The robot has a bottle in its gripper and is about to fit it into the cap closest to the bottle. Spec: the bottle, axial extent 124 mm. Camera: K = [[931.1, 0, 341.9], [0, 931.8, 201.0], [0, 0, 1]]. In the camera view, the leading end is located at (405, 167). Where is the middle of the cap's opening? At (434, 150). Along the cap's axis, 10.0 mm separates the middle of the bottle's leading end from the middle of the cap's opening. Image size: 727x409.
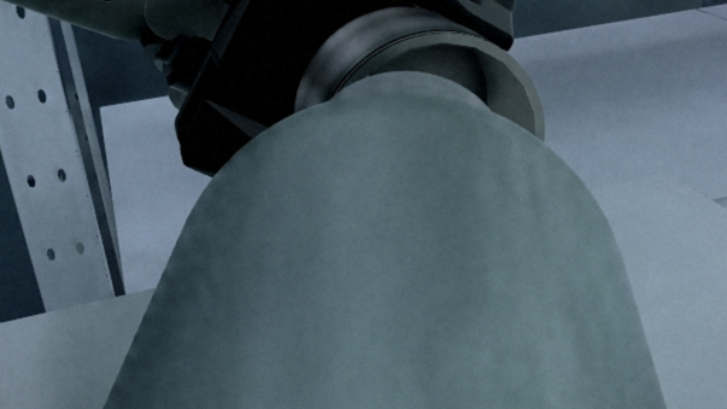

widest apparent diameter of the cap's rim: 219 px
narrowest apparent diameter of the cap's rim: 191 px
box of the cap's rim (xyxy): [328, 43, 535, 248]
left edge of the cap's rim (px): (327, 159)
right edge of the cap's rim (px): (536, 141)
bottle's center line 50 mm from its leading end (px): (394, 319)
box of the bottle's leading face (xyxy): [303, 71, 509, 253]
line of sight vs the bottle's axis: 29 deg
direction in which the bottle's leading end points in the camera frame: [0.09, -0.51, 0.85]
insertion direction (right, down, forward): [-0.24, -0.39, 0.89]
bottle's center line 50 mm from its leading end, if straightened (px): (500, 282)
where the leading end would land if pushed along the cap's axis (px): (391, 150)

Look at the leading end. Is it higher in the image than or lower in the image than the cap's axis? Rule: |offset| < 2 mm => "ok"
ok

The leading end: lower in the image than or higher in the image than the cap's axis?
higher

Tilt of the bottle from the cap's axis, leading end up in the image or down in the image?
up

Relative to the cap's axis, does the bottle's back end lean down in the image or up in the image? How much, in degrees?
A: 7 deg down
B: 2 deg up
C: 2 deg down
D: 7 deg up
A
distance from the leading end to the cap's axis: 9.7 mm
